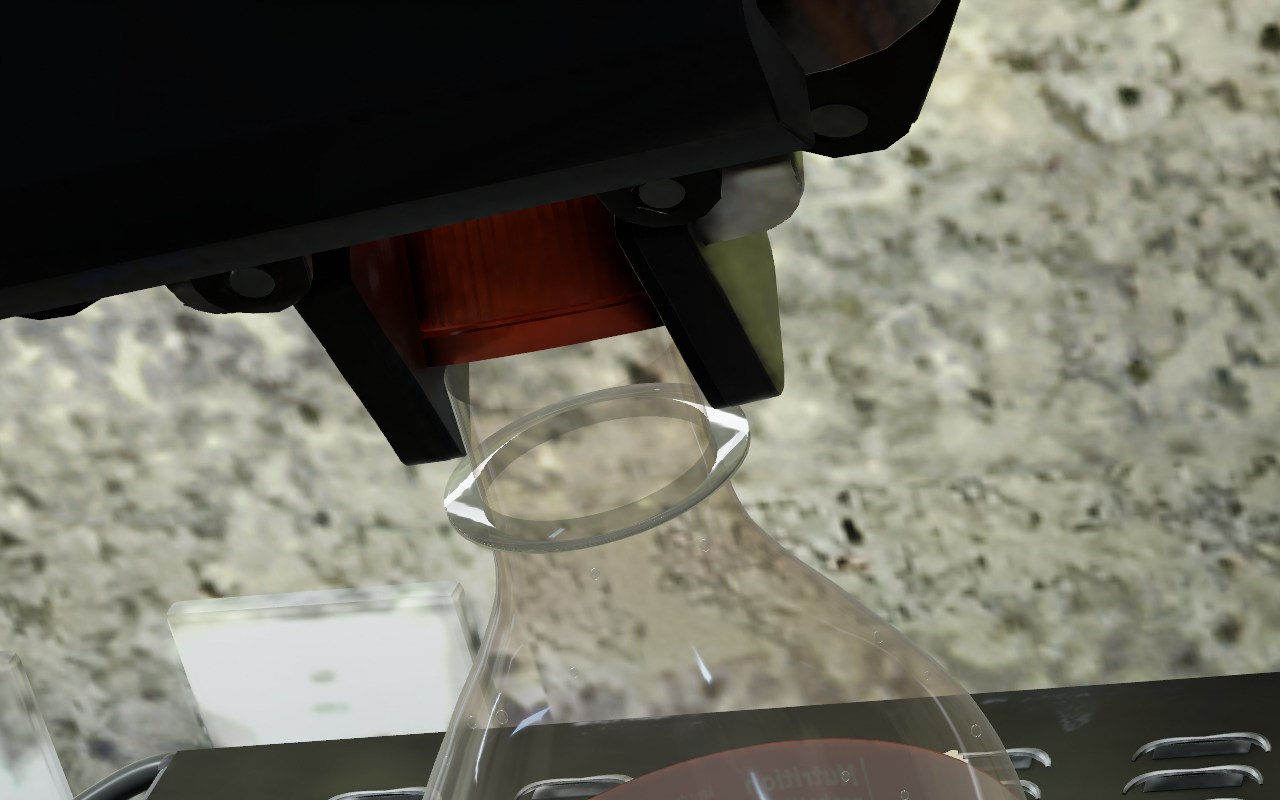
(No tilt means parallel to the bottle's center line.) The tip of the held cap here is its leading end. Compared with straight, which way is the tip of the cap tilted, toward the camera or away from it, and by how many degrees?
Toward the camera, 22°
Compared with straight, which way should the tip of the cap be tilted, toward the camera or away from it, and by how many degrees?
Away from the camera, 22°
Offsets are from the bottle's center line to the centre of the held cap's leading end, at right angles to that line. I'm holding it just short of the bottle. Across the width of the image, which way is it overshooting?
To the right.
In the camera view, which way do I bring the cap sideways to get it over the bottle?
To the left
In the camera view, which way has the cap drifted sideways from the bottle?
To the right
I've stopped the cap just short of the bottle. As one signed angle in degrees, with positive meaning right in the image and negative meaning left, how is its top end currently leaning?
6°
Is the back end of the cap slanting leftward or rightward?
It slants rightward.
